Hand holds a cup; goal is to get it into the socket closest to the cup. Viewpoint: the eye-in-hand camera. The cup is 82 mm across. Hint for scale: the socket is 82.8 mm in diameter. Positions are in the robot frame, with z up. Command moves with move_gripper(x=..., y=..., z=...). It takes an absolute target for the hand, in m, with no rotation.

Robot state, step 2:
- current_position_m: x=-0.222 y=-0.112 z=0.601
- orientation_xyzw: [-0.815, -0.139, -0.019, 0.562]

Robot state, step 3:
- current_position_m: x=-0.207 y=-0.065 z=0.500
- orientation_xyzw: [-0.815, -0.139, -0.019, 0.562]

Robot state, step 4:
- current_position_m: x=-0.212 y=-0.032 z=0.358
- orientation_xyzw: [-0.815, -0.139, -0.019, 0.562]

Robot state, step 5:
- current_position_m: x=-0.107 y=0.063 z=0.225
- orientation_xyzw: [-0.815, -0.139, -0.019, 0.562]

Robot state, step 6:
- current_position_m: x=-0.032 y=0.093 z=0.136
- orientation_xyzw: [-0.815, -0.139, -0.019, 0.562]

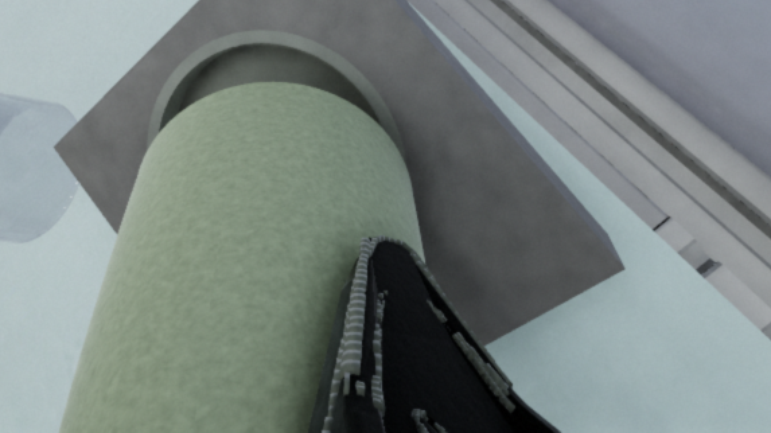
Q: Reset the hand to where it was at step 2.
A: move_gripper(x=-0.222, y=-0.112, z=0.601)
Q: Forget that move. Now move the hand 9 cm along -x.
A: move_gripper(x=-0.122, y=0.093, z=0.136)
